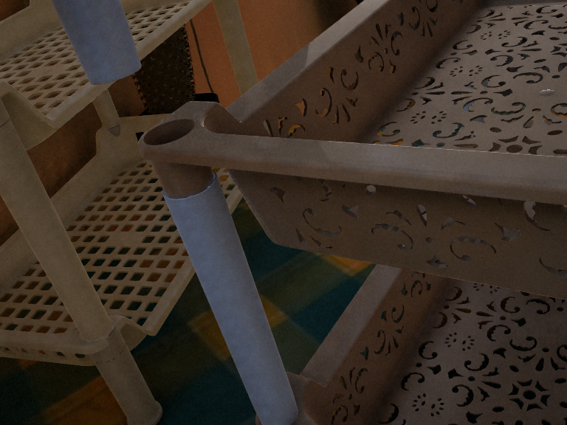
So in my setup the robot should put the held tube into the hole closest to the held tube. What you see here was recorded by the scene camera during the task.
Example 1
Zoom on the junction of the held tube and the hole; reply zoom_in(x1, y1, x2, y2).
zoom_in(0, 0, 230, 230)
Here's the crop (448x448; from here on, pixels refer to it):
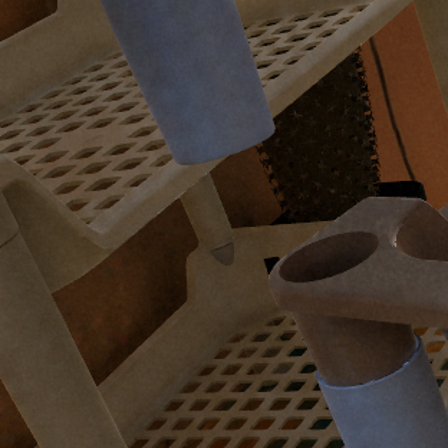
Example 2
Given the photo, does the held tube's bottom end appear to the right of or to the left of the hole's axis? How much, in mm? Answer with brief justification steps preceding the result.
Leading end at [226, 146], hole at [329, 256]
Gap along the axis ≈ 21.5 mm
Pushed straight in, it lands at [279, 276]
Its miss has a component of 53.9 px to the left
Scale that way ≈ 6.52 px/mm
Offset = 53.9 / 6.52 = 8.3 mm
Answer: Left, 8.3 mm
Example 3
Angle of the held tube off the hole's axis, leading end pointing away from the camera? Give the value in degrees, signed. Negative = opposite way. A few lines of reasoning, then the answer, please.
If it were straight, the held tube would be seen about 75° from end-on
It's seen about 80° from end-on
Its back end leans 80 - 75 = 5° further from the camera, so its leading end points nearer to the camera
Answer: -5
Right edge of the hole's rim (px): [379, 238]
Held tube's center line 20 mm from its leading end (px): [171, 7]
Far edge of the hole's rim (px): [321, 239]
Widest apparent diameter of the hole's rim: 106 px
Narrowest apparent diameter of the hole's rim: 39 px
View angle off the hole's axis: 69°
